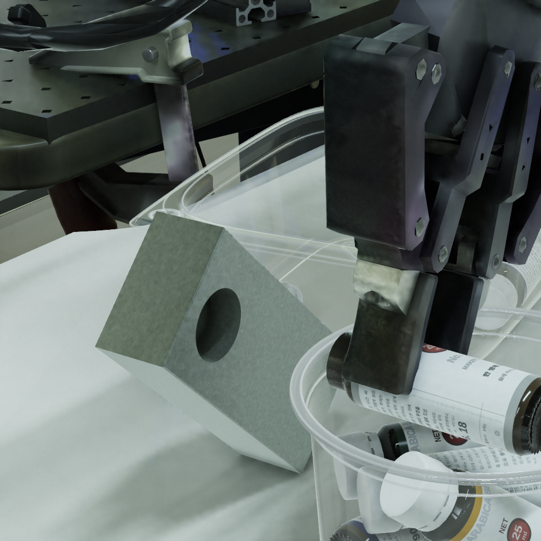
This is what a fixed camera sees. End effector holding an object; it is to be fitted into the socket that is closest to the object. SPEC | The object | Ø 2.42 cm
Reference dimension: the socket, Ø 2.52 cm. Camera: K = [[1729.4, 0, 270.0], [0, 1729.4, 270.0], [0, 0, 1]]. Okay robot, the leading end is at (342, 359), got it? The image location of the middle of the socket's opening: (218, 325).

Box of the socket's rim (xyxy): [195, 288, 240, 362]
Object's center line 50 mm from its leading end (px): (483, 402)
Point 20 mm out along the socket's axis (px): (268, 339)
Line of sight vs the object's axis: 61.4 degrees
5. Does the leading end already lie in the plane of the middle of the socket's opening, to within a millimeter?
No
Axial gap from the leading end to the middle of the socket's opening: 48.4 mm
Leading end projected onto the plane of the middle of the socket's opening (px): (217, 325)
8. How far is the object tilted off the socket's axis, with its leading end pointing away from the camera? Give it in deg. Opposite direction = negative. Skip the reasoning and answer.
-0.2
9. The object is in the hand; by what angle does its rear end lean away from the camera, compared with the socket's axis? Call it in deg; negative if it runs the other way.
0.2
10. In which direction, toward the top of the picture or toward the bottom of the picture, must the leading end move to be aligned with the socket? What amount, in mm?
0.0 mm
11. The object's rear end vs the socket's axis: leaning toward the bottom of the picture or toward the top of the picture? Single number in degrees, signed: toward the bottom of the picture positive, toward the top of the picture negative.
0.9
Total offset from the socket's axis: 0.5 mm
